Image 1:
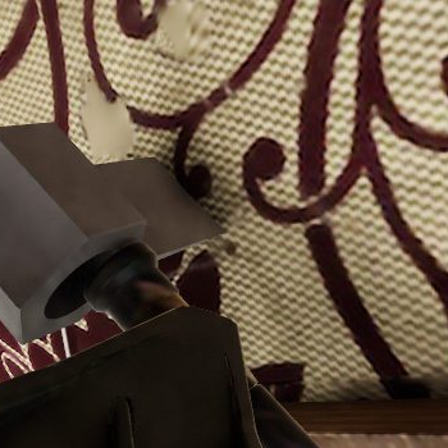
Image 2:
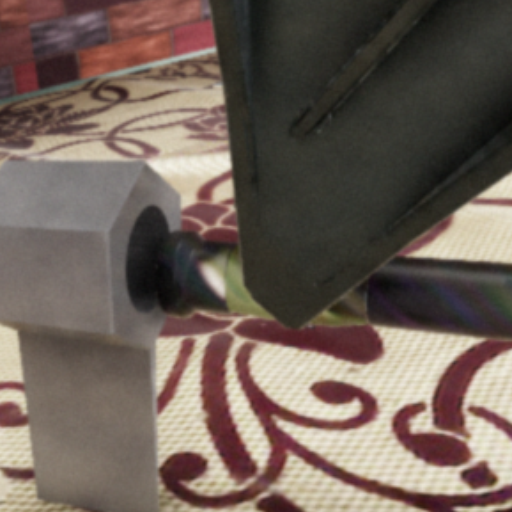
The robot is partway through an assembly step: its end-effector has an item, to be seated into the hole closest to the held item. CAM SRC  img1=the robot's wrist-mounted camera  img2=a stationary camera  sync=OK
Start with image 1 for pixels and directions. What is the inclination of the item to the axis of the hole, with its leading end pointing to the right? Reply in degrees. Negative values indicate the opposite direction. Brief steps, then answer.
Leading end at (114,270)
30 mm back along its center line: (208,373)
If it were straight, that would be at (208,373)
The difference has a component of 0.3 px to the right
At about 4.91 px/mm, that's 0.3 / 4.91 = 0.1 mm
Its back end leans asin(0.1 / 30) = 0° that way
Answer: 0
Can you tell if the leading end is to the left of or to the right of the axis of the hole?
right
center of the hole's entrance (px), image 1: (83,285)
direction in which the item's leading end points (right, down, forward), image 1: [-0.64, -0.72, 0.28]
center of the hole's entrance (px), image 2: (149,259)
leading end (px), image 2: (171,273)
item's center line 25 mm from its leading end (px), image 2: (297,283)
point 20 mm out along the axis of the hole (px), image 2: (249,267)
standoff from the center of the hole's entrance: 2.2 mm
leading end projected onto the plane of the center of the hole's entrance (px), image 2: (161,272)
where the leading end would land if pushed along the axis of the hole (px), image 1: (107,263)
